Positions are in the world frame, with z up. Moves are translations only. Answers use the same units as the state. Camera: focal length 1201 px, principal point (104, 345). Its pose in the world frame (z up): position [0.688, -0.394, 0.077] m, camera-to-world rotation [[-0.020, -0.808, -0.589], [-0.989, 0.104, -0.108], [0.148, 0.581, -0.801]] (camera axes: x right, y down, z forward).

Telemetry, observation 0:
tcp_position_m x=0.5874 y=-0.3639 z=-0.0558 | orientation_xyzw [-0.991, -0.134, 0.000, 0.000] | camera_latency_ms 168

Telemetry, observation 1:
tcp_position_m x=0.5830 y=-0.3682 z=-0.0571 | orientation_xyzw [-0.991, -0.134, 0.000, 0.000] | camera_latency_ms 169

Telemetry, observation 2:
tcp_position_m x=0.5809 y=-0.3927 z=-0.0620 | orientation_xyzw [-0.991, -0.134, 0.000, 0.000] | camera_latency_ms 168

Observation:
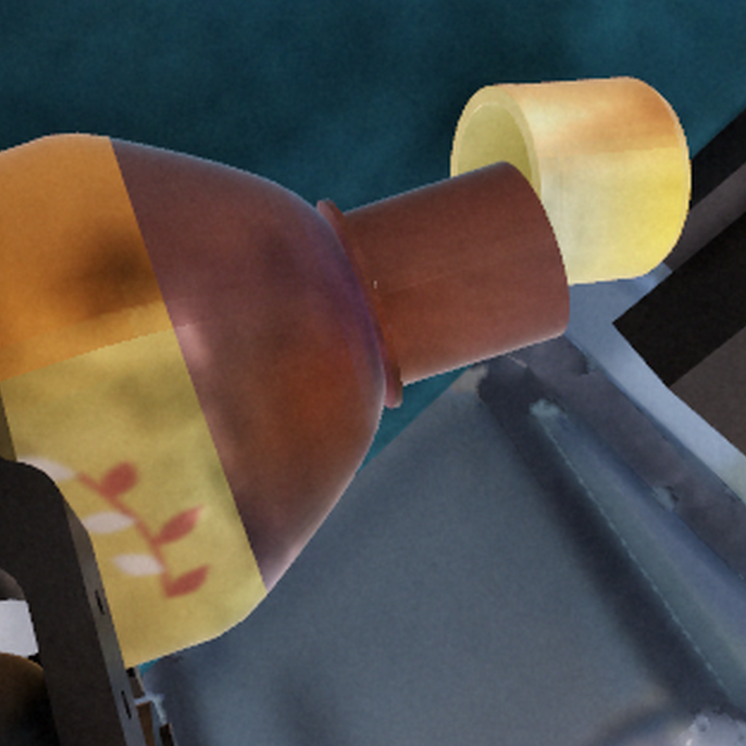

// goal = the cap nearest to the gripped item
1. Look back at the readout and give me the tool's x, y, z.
x=0.5809 y=-0.3927 z=-0.0620
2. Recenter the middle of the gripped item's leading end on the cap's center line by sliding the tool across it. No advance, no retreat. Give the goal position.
x=0.5782 y=-0.3928 z=-0.0826
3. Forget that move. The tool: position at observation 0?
x=0.5874 y=-0.3639 z=-0.0558
